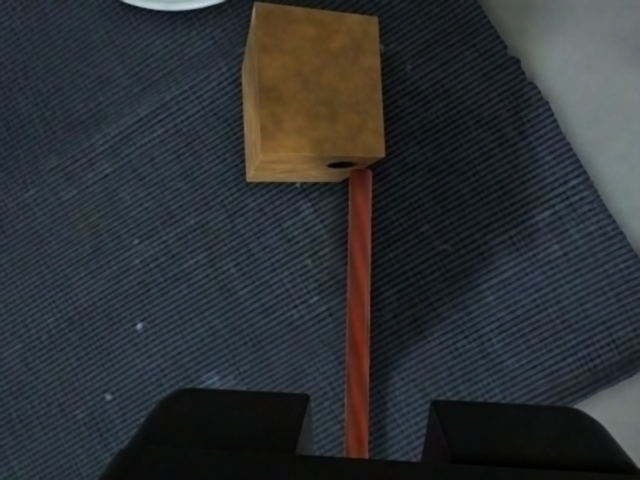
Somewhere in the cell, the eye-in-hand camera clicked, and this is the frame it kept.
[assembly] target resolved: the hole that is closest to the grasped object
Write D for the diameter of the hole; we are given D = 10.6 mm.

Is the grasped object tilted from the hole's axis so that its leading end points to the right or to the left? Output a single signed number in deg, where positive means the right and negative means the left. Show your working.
Leading end at (360, 171)
50 mm back along its center line: (358, 305)
If it were straight, that would be at (367, 304)
The difference has a component of 9.2 px to the left
At about 2.73 px/mm, that's 9.2 / 2.73 = 3.4 mm
Its tail end leans asin(3.4 / 50) = 4° that way, so its leading end points to the right
Answer: 4
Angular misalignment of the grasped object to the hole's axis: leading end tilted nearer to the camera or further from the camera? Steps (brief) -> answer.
If it were straight, the grasped object would be seen about 79° from end-on
It's seen about 74° from end-on
Its tail end leans 79 - 74 = 5° nearer to the camera, so its leading end points further from the camera
Answer: further
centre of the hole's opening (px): (341, 165)
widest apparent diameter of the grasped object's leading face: 22 px
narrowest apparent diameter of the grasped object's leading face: 6 px
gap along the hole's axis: 2.7 mm
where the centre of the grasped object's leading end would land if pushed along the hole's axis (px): (360, 164)
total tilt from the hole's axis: 6°
